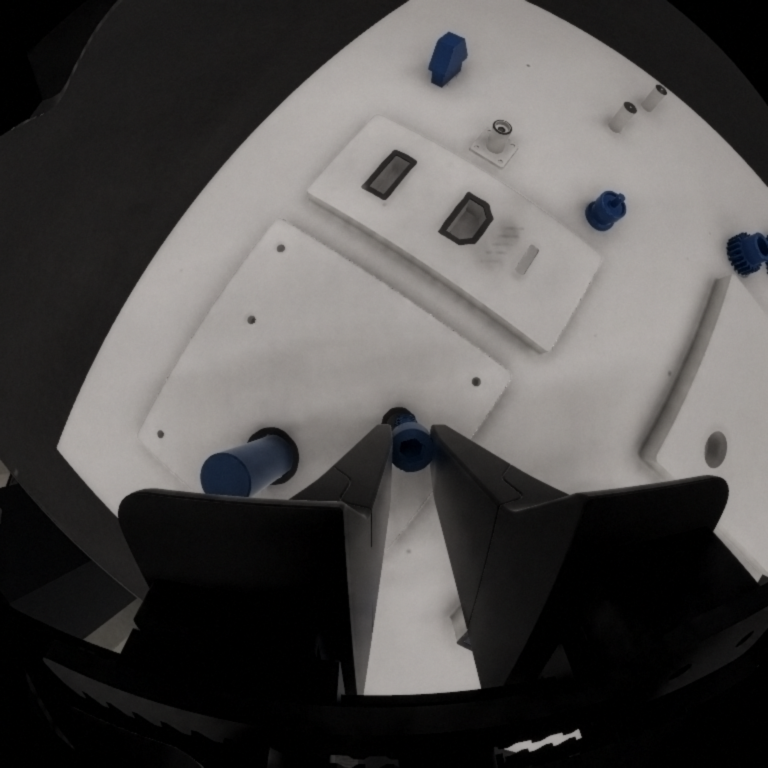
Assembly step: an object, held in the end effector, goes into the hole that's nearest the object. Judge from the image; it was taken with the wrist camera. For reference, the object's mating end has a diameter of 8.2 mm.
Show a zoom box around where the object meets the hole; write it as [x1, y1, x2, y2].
[350, 370, 450, 470]
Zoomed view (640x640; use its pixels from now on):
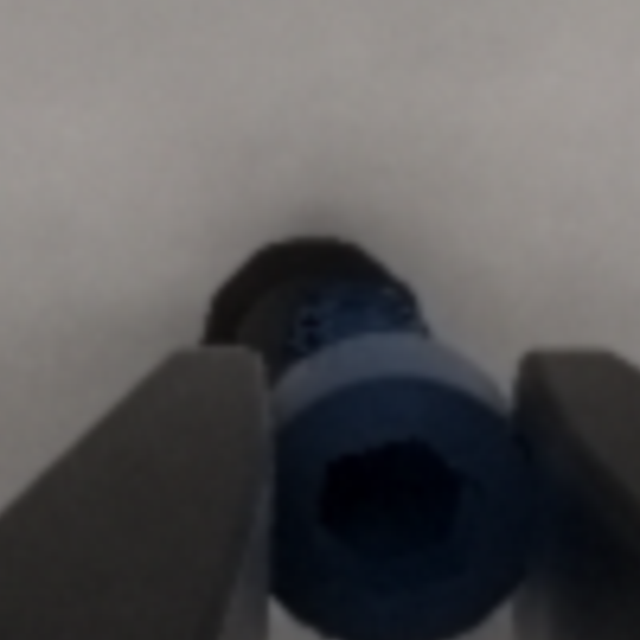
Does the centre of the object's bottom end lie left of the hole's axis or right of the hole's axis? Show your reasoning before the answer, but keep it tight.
Leading end at [356, 353], hole at [314, 353]
Gap along the axis ≈ 4.9 mm
Pushed straight in, it lands at [353, 346]
Its miss has a component of 38.8 px right
Scale that way ≈ 17.86 px/mm
Offset = 38.8 / 17.86 = 2.2 mm
So: Right
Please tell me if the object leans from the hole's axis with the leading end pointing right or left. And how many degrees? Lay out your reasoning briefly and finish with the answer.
Leading end at [356, 353]
20 mm back along its center line: [380, 462]
If it were straight, that would be at [367, 387]
The difference has a component of 13.4 px right
At about 21.66 px/mm, that's 13.4 / 21.66 = 0.6 mm
Its tail end leans asin(0.6 / 20) = 2° that way, so its leading end points left
So: Left, 2°
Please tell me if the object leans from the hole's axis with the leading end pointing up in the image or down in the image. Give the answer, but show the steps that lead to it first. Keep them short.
Leading end at [356, 353]
20 mm back along its center line: [380, 462]
If it were straight, that would be at [367, 387]
The difference has a component of 75.3 px down in the image
At about 21.5 px/mm, that's 75.3 / 21.5 = 3.5 mm
Its tail end leans asin(3.5 / 20) = 10° that way, so its leading end points up in the image
So: Up
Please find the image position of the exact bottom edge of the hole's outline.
[314, 431]
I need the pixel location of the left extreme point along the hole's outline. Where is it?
[235, 353]
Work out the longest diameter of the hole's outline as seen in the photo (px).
157 px
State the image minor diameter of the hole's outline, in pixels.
155 px
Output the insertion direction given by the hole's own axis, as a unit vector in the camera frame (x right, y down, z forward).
[0.03, 0.03, 1.00]
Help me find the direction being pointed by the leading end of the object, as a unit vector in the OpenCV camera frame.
[0.00, -0.15, 0.99]
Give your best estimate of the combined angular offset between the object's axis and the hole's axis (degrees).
10°
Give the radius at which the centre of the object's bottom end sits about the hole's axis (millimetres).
2.2 mm
